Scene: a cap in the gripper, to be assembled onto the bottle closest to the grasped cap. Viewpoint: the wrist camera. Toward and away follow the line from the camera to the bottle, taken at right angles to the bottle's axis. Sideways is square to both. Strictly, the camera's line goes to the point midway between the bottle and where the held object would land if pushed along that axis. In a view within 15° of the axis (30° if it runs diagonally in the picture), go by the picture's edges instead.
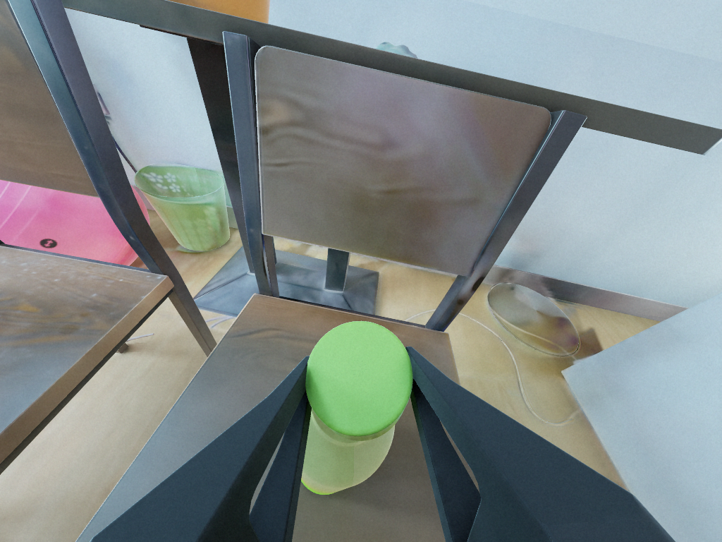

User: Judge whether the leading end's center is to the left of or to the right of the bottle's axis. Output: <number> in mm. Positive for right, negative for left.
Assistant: 2.7
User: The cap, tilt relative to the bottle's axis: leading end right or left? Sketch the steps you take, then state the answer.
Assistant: Leading end at (360, 382)
20 mm back along its center line: (358, 369)
If it were straight, that would be at (367, 366)
The difference has a component of 7.4 px left
At about 2.24 px/mm, that's 7.4 / 2.24 = 3.3 mm
Its top leans asin(3.3 / 20) = 9° that way, so its leading end points right
Answer: right
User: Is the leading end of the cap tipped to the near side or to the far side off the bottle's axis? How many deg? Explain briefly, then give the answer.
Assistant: Leading end at (360, 382)
20 mm back along its center line: (358, 369)
If it were straight, that would be at (367, 366)
The difference has a component of 6.5 px to the near side
At about 2.16 px/mm, that's 6.5 / 2.16 = 3.0 mm
Its top leans asin(3.0 / 20) = 9° that way, so its leading end points to the far side
Answer: far side, 9°
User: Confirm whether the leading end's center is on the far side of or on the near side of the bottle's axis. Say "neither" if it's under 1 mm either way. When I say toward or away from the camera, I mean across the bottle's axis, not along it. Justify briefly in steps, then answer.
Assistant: Leading end at (360, 382), bottle at (350, 392)
Gap along the axis ≈ 6.2 mm
Pushed straight on, it lands at (358, 386)
Its miss has a component of 9.9 px to the far side
Scale that way ≈ 1.99 px/mm
Offset = 9.9 / 1.99 = 5.0 mm
Answer: far side
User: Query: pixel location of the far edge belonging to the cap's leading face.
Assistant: (376, 341)
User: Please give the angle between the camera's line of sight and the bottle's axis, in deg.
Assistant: 18°
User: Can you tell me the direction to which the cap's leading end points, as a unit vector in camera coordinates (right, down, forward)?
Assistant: [0.05, 0.68, 0.73]
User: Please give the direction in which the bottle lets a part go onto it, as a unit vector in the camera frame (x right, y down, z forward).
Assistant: [-0.17, 0.72, 0.68]
